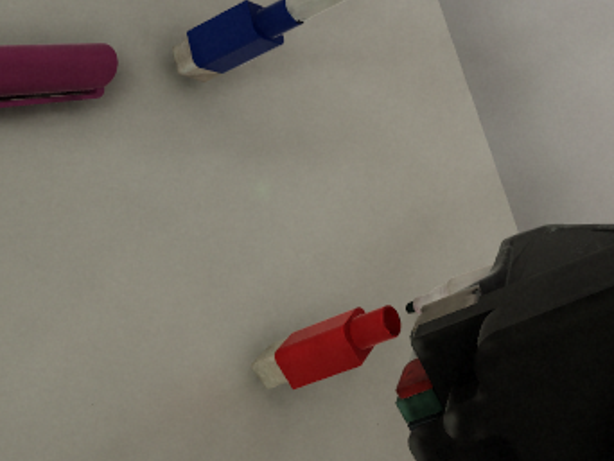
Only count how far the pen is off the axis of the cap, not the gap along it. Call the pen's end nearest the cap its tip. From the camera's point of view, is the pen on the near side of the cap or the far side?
The far side.
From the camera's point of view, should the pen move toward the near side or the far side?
Toward the near side.
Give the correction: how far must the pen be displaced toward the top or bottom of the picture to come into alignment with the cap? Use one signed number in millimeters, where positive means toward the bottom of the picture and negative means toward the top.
+2 mm
